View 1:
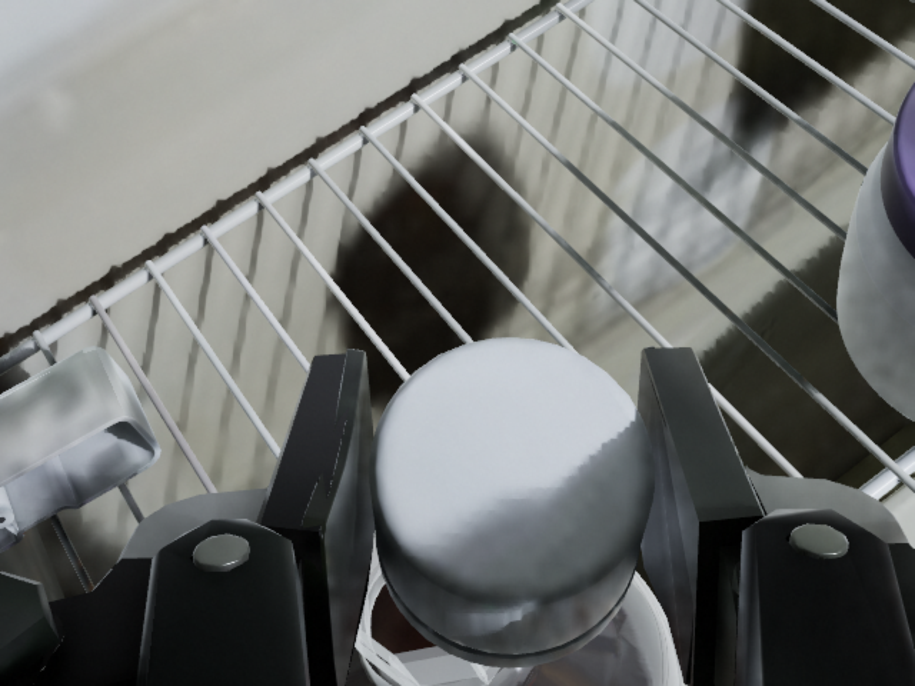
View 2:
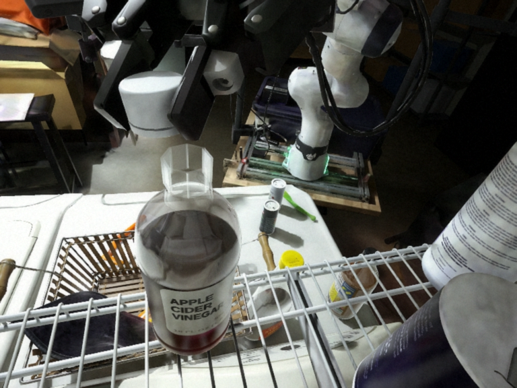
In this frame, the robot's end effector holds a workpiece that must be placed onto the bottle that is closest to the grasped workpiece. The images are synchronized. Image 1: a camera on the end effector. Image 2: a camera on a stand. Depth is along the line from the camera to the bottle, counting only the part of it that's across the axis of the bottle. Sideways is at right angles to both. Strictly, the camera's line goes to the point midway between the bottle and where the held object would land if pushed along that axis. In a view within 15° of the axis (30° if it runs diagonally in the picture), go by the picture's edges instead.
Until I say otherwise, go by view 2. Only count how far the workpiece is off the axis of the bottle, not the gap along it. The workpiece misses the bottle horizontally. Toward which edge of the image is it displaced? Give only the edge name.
left

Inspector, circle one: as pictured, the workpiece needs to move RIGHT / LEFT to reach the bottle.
Right

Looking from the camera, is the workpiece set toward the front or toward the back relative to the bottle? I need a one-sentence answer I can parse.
It is set toward the back.

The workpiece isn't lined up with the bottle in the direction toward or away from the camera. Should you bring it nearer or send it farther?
Nearer

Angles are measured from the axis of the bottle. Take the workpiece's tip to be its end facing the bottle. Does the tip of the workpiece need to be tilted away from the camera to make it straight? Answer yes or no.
yes

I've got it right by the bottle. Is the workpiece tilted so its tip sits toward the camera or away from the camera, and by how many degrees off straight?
Tip toward the camera, 3°

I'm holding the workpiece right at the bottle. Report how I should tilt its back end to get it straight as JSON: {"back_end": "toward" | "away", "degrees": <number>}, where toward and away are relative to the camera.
{"back_end": "toward", "degrees": 3}

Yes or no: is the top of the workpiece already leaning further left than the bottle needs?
yes
